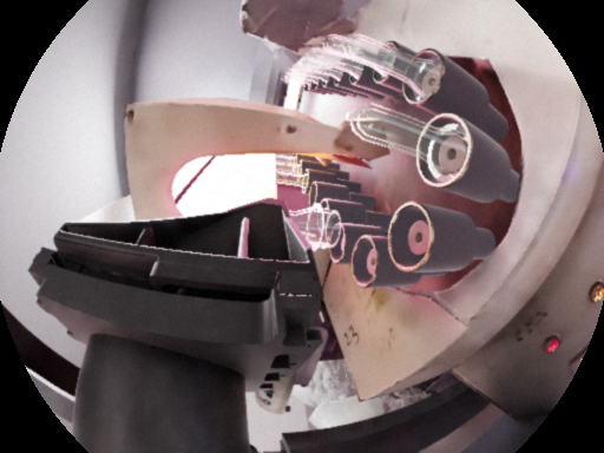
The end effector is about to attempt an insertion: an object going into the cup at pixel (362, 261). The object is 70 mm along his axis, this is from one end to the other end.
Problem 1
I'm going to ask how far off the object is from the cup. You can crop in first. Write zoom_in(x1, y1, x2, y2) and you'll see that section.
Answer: zoom_in(240, 160, 430, 350)
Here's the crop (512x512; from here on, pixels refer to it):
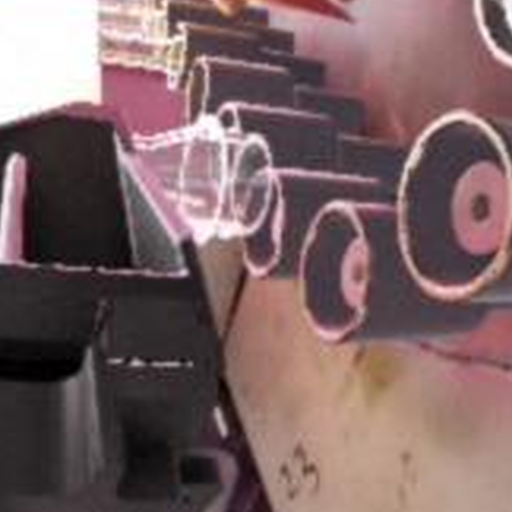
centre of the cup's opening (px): x=330, y=273
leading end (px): x=249, y=184
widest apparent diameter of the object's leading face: 102 px
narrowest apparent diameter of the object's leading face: 40 px
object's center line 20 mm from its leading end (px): x=172, y=176
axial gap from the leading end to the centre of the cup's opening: 27.6 mm
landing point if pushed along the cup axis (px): x=345, y=194
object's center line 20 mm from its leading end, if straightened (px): x=171, y=177

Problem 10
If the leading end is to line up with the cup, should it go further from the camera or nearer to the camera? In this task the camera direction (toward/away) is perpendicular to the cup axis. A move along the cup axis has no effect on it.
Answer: further

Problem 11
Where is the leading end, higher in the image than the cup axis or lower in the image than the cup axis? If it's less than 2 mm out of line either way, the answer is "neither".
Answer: higher

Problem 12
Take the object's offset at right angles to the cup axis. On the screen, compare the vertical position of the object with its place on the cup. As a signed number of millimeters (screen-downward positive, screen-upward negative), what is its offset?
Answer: -21.4 mm
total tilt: 2.8°
